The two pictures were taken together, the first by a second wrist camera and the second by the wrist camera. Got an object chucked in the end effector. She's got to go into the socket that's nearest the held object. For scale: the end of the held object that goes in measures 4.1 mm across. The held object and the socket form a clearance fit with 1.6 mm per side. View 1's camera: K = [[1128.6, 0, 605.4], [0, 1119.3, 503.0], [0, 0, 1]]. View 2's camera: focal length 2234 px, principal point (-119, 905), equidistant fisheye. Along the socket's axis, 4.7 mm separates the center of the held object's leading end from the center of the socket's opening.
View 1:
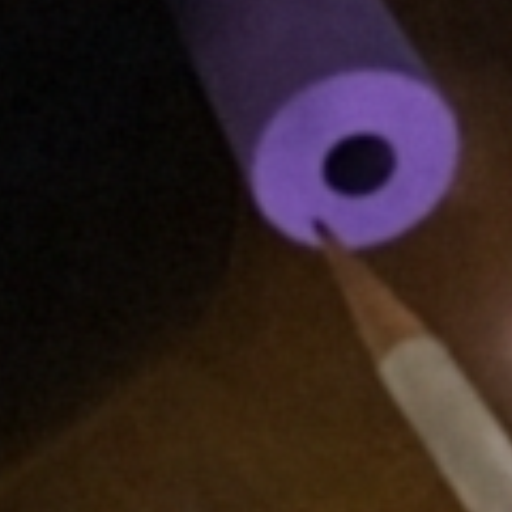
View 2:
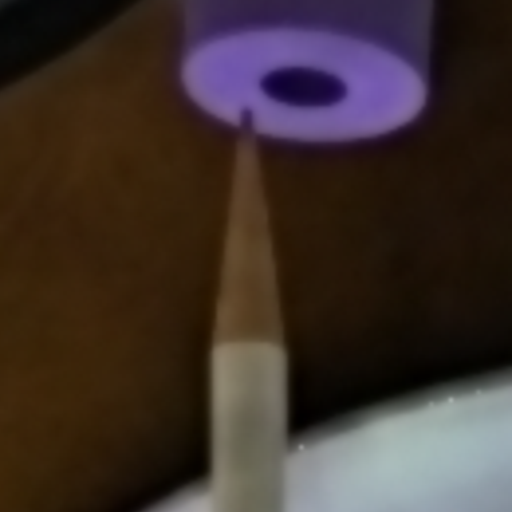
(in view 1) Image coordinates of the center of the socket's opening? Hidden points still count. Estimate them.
(359, 165)
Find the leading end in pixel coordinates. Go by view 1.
(316, 221)
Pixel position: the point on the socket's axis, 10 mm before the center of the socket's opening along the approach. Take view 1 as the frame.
(394, 231)
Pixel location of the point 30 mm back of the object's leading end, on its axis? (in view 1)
(461, 435)
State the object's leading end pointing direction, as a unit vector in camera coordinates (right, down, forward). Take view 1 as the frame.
[-0.52, -0.70, 0.49]
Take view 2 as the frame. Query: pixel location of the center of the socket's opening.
(304, 87)
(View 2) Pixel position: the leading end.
(246, 110)
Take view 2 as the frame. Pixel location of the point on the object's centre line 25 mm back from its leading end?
(248, 402)
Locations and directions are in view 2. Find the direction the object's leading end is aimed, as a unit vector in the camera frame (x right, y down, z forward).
[0.04, -1.00, 0.05]
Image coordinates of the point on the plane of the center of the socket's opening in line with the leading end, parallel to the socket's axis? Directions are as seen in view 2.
(250, 60)
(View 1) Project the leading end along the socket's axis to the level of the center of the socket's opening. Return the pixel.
(301, 191)
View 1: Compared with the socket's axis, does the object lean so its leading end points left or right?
Left
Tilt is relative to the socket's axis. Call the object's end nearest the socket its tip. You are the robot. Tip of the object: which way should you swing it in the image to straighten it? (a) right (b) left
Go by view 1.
a
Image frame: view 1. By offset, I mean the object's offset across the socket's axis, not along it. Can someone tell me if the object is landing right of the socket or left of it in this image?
It's landing left of it.
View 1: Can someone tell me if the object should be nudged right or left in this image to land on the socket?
It should be nudged right.
